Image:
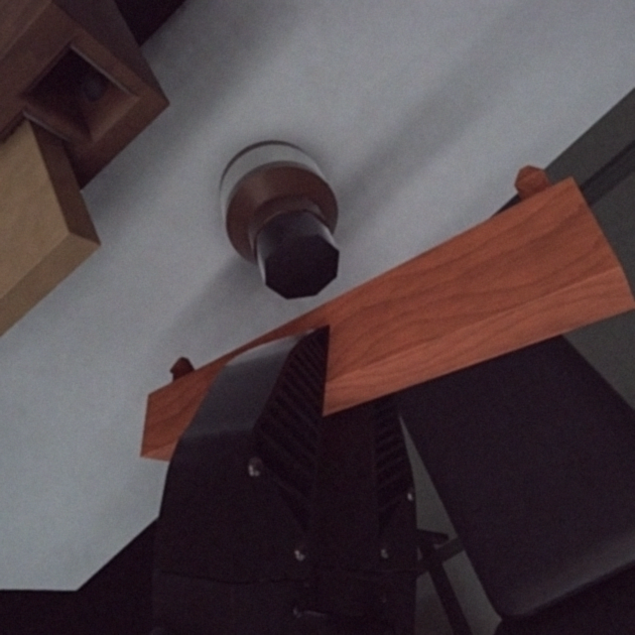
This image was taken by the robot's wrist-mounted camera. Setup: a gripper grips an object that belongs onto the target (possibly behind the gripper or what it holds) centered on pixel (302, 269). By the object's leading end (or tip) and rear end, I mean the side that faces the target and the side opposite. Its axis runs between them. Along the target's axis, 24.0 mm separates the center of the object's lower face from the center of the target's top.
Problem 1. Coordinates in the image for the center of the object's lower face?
[312, 287]
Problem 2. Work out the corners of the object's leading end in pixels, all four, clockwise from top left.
[176, 357], [528, 161], [534, 172], [186, 361]
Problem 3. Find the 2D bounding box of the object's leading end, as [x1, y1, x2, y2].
[176, 161, 534, 361]
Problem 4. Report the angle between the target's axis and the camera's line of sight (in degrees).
38°
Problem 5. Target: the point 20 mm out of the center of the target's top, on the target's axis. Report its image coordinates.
[315, 301]
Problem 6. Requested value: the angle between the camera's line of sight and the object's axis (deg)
55°
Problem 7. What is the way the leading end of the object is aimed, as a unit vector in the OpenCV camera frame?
[-0.08, -0.85, 0.52]
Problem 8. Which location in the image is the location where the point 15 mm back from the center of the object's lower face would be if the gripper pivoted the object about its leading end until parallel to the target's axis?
[324, 316]
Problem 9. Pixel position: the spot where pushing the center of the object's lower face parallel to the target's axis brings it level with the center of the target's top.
[297, 249]
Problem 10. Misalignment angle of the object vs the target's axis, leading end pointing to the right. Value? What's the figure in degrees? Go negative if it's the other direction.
14
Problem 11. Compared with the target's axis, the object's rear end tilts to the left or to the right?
left
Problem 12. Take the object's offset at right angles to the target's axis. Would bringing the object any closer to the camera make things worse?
Yes
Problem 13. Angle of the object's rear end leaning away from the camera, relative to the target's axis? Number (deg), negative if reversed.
13
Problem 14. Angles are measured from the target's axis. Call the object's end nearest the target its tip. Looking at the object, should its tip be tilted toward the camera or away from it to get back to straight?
away
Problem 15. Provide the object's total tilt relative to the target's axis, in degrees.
19°
